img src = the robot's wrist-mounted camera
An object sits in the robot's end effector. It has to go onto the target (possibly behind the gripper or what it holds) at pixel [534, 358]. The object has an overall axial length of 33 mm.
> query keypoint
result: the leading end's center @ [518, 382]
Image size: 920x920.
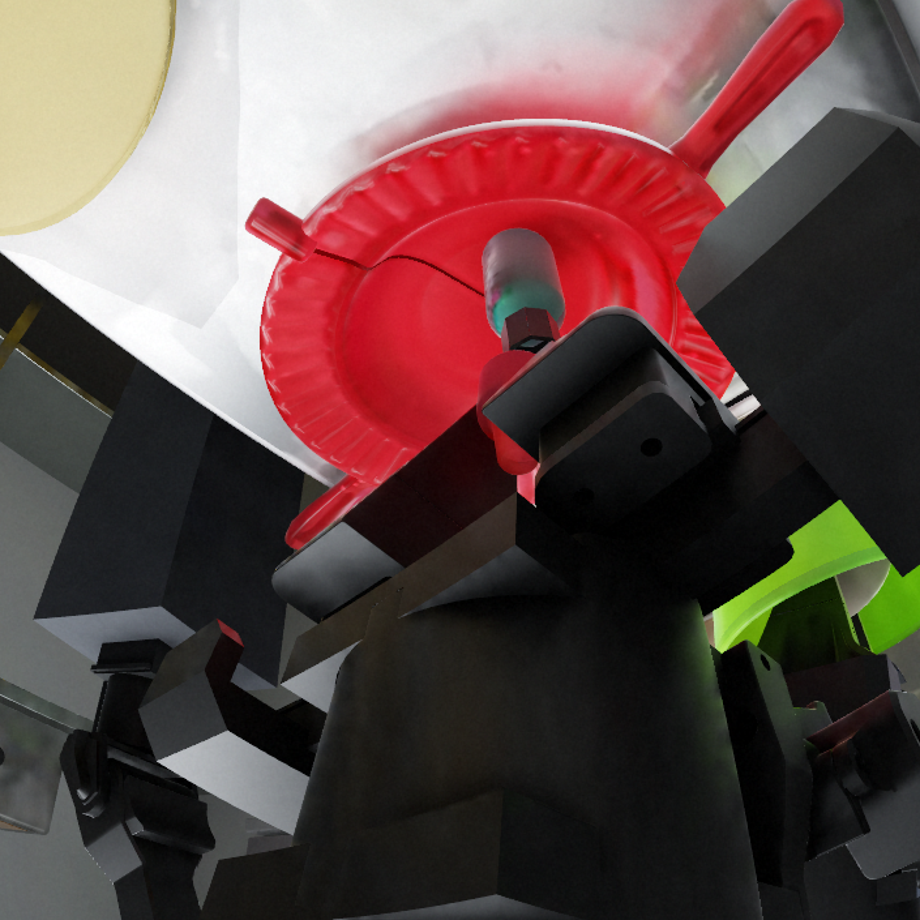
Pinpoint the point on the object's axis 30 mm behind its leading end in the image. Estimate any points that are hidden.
[521, 450]
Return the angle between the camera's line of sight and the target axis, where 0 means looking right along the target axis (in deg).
42°
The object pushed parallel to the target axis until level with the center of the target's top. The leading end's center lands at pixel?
[515, 358]
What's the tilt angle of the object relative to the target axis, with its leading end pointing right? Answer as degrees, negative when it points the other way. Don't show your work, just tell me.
3
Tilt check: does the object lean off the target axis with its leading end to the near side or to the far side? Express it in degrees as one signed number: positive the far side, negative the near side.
11
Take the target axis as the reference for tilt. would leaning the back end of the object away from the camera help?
yes
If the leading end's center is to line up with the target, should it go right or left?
right
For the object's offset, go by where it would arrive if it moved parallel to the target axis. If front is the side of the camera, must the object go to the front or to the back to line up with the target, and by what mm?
To the back, 1.4 mm.
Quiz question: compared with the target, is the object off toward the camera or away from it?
Toward it
